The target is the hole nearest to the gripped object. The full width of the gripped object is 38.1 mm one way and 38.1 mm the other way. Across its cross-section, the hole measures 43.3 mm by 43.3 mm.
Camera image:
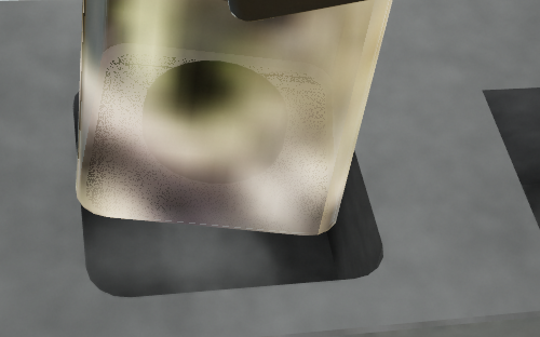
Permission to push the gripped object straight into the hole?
Not yet. Tilt the gripped object's rear end 2.0° nearer to the camera, pivoting on its leading end. Twist it 10.8° anticlockwise, as seen from its rear end. Shift the gripped object 2 mm to the right and 5 mm nearer to the camera. Then slide it straight in.

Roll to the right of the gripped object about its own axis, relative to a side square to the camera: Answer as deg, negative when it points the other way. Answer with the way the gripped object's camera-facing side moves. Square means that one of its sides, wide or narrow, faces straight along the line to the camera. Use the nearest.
2.9
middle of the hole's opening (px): (222, 173)
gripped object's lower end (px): (212, 137)
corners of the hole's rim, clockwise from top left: (70, 80), (330, 70), (391, 275), (88, 300)
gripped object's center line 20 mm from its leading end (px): (226, 38)
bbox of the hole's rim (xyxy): [70, 70, 391, 300]
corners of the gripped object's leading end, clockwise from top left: (102, 44), (331, 69), (337, 243), (71, 218)
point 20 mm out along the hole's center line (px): (234, 79)
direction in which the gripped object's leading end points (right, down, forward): [-0.16, 0.73, 0.67]
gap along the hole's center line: 2 mm
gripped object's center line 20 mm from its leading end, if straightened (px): (222, 41)
